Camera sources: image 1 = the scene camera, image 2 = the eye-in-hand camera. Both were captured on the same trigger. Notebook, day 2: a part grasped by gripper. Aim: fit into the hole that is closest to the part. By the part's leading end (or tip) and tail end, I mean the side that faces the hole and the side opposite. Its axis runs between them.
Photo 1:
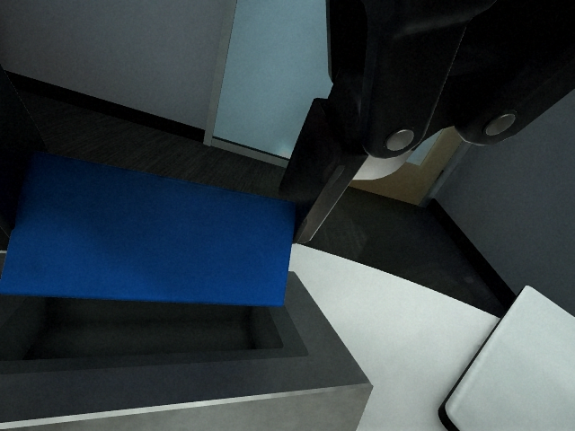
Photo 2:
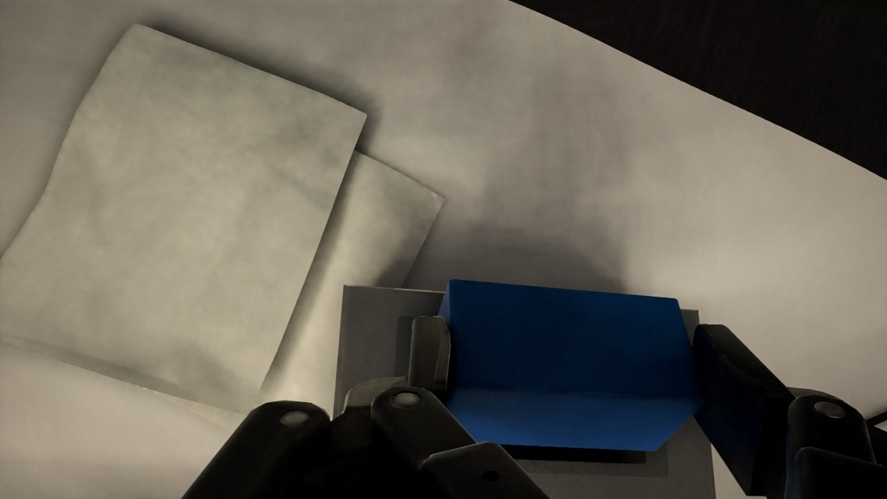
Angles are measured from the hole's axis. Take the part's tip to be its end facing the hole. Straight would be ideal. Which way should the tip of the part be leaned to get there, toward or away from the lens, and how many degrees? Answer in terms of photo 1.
Away from the lens, 20.3°
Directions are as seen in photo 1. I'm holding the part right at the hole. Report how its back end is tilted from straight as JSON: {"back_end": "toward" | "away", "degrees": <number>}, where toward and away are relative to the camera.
{"back_end": "away", "degrees": 20.3}
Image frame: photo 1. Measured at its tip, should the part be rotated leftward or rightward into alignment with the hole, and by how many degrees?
Rightward, 1.5°
